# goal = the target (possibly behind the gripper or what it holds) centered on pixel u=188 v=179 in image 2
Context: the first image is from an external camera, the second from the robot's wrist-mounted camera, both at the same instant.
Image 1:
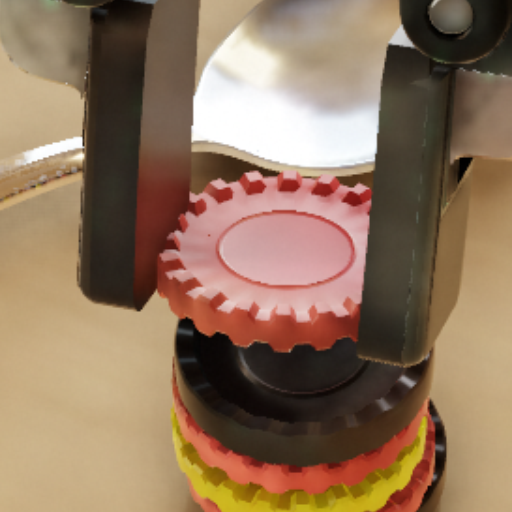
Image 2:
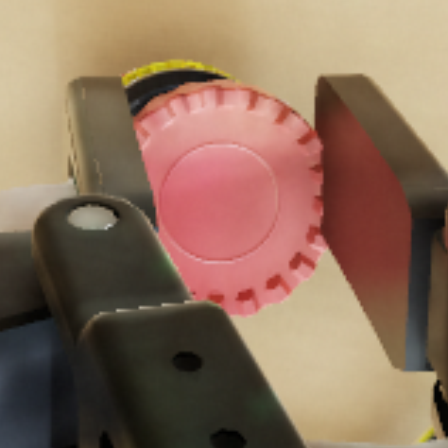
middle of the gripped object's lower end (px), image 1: [285, 276]
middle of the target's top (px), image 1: [303, 335]
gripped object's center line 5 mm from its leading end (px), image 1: [286, 242]
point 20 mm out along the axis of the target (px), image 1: [299, 225]
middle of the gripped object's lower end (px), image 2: [214, 192]
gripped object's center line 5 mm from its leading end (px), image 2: [221, 204]
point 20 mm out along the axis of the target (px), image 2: [209, 187]
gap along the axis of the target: 8.6 mm
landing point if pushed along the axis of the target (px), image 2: [205, 188]
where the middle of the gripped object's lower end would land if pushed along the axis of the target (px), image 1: [287, 322]

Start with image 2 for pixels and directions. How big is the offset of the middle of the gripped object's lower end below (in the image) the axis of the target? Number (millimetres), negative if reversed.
1.4

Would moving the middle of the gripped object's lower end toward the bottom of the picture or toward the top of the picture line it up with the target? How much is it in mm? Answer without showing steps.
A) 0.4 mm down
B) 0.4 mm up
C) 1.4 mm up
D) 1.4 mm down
C

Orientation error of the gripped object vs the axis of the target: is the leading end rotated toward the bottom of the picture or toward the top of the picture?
up
